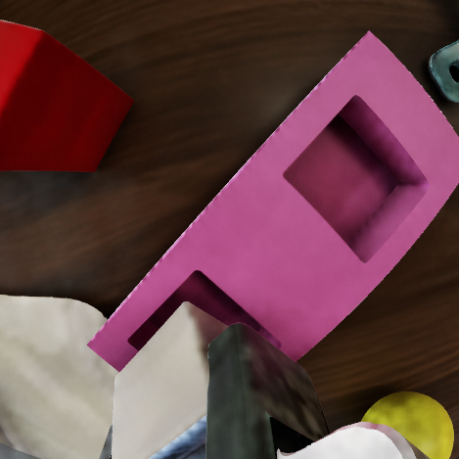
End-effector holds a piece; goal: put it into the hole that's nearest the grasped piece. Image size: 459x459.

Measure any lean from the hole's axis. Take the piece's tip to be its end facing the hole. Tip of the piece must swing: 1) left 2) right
2
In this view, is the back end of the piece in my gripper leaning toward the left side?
No
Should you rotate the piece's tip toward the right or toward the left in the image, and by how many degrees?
Toward the right, 18°
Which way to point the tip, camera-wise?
Away from the camera.
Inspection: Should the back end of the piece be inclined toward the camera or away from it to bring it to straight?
The back end should be inclined 6° toward the camera.
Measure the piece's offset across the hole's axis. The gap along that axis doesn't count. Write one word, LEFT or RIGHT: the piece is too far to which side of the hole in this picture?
LEFT
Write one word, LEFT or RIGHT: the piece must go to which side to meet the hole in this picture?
RIGHT
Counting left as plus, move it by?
-1.2 mm
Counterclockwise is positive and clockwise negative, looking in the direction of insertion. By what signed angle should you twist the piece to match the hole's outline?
-2°
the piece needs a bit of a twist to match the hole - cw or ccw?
cw
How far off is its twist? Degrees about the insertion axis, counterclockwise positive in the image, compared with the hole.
+2
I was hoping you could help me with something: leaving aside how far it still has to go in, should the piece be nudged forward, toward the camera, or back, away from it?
forward
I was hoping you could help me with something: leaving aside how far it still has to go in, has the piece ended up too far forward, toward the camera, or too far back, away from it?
back
